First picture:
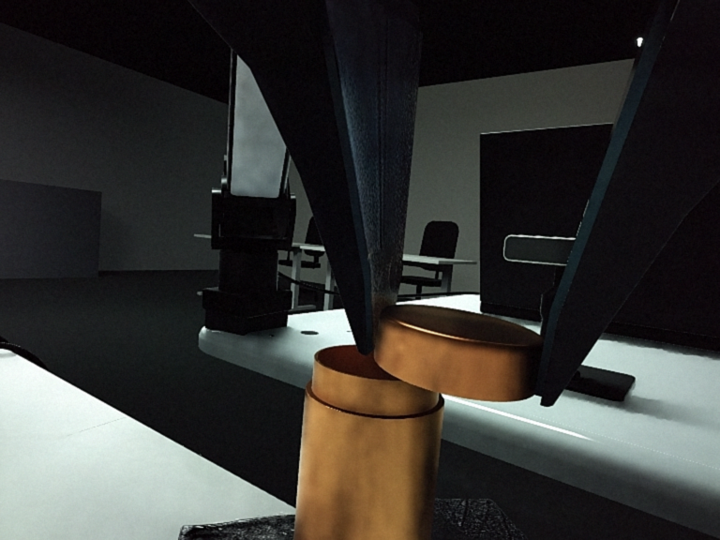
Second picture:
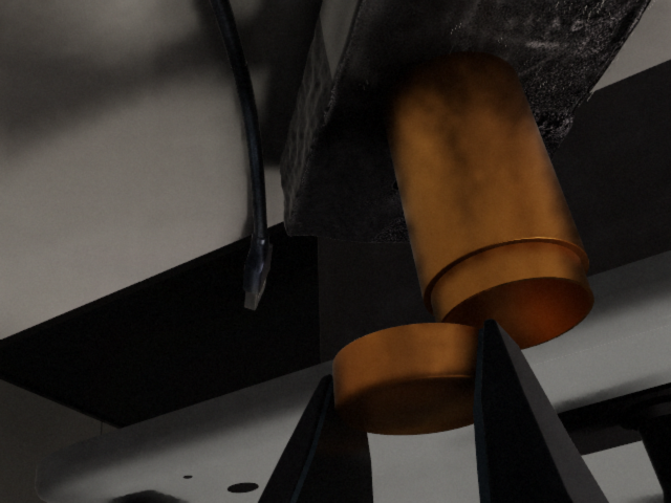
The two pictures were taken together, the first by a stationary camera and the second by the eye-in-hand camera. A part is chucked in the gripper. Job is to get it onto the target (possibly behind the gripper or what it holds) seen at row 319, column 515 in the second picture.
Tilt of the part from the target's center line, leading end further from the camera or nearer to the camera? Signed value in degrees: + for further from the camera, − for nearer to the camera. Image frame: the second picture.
-1

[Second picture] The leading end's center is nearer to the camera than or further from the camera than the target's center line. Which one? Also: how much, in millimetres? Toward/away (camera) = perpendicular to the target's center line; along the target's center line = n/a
further, 1.3 mm

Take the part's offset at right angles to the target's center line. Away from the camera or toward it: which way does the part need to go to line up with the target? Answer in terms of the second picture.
toward
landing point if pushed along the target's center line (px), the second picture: (413, 345)
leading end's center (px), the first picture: (452, 369)

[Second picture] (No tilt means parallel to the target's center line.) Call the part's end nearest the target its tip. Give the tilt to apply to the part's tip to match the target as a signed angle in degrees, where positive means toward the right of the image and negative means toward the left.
-4°

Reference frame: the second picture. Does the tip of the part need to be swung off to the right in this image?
No.
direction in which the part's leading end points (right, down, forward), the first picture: [-0.15, 0.98, 0.10]
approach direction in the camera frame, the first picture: [-0.08, 0.99, 0.07]
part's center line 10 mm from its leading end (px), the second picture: (422, 408)
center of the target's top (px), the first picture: (377, 359)
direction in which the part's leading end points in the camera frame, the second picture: [-0.06, -0.85, 0.53]
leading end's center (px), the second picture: (416, 359)

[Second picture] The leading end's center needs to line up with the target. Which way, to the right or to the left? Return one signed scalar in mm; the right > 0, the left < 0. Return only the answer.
20.6

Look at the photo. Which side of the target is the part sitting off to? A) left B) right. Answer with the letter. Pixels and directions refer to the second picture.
A
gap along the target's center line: 3.2 mm
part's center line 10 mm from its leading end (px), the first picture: (460, 322)
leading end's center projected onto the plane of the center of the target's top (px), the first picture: (451, 384)
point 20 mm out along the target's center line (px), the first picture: (384, 277)
